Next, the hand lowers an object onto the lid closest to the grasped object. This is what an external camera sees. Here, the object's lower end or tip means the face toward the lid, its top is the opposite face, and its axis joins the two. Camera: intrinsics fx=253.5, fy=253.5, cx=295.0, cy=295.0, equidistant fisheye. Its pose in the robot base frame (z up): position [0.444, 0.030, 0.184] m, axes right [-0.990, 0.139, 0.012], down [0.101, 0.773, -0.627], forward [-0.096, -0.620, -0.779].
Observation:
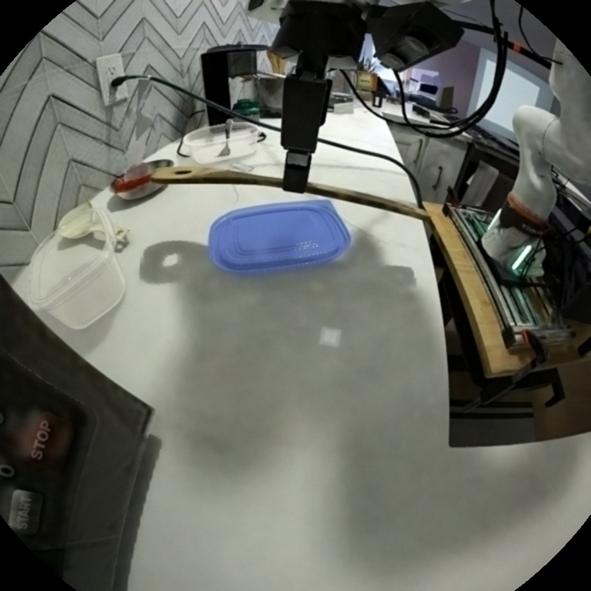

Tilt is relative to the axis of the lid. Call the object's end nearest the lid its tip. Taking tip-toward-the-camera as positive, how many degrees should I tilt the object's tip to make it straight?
-12 degrees
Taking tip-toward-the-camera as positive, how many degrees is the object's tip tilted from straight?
12 degrees
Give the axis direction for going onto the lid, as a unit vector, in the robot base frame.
[0.00, 0.00, -1.00]
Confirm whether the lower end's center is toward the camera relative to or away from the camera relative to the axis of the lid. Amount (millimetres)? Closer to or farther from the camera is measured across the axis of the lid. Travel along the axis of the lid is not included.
Toward, 16 mm
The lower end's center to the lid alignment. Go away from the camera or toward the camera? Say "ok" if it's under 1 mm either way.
Away
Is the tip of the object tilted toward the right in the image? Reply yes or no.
no
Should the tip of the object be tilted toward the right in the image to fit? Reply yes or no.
yes
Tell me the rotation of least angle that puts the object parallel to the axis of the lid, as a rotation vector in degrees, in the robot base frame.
[-11, 9, 0]
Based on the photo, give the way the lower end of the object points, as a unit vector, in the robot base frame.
[0.16, 0.19, -0.97]
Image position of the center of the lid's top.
(277, 229)
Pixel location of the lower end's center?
(279, 187)
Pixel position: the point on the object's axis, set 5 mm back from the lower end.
(279, 182)
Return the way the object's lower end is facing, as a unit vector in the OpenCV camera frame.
[-0.14, 0.77, 0.62]
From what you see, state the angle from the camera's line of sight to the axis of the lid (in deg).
54°
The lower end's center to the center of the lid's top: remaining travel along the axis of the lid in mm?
63 mm
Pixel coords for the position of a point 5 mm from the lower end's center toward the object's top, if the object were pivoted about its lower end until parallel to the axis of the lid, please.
(279, 182)
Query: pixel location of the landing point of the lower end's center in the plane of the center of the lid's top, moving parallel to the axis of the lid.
(280, 238)
